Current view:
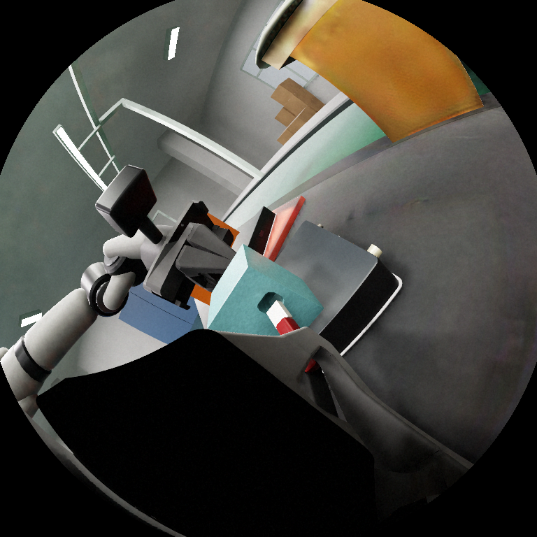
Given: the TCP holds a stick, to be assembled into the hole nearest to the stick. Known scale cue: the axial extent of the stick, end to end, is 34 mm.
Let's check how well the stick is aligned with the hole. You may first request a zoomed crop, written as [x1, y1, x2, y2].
[250, 260, 350, 360]
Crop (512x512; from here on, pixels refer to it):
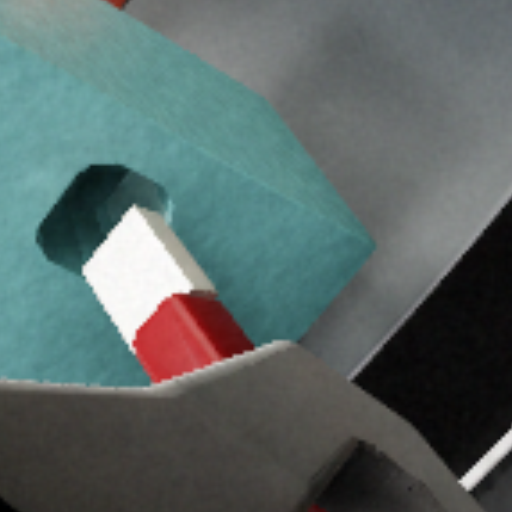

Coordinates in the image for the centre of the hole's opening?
(105, 224)

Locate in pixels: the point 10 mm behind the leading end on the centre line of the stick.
(174, 321)

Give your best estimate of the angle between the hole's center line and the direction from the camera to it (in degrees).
35 deg

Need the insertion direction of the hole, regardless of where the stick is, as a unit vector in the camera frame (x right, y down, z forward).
[-0.18, -0.38, 0.91]

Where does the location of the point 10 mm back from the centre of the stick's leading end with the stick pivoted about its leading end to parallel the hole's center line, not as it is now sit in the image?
(145, 309)

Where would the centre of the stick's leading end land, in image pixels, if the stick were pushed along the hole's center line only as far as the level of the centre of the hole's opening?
(110, 216)

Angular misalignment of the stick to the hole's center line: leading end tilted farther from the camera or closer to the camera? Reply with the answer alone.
Closer

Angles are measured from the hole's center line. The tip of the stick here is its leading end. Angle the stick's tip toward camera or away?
away

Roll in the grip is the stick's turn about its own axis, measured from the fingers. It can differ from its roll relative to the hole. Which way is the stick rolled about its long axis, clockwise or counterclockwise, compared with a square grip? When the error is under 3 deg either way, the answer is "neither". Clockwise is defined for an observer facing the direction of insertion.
neither

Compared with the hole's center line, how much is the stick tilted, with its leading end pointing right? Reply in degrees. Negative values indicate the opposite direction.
-11

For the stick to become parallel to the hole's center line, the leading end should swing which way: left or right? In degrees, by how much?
Right, 11 deg
